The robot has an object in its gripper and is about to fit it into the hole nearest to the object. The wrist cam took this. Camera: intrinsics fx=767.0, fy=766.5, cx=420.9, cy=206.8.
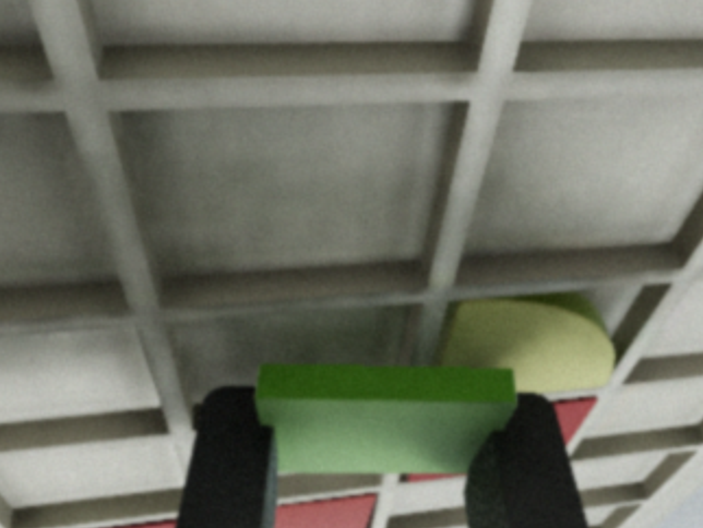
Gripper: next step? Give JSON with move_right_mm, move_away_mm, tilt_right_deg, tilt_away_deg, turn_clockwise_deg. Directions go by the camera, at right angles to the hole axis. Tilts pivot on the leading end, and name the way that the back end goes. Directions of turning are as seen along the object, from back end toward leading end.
{"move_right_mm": -9.0, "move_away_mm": 0.0, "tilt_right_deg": 8, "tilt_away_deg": -4, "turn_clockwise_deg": 2}
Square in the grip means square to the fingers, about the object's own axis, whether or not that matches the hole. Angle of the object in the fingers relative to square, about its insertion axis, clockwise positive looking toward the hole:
-2°
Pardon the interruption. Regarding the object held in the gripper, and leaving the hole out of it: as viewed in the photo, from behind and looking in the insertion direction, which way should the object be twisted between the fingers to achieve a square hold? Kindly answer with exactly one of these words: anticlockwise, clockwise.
clockwise
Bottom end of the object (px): [381, 409]
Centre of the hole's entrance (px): [298, 372]
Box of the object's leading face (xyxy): [257, 363, 516, 445]
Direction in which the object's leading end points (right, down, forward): [-0.02, -0.83, 0.56]
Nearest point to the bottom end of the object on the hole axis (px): [302, 421]
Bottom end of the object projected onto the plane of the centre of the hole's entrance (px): [374, 361]
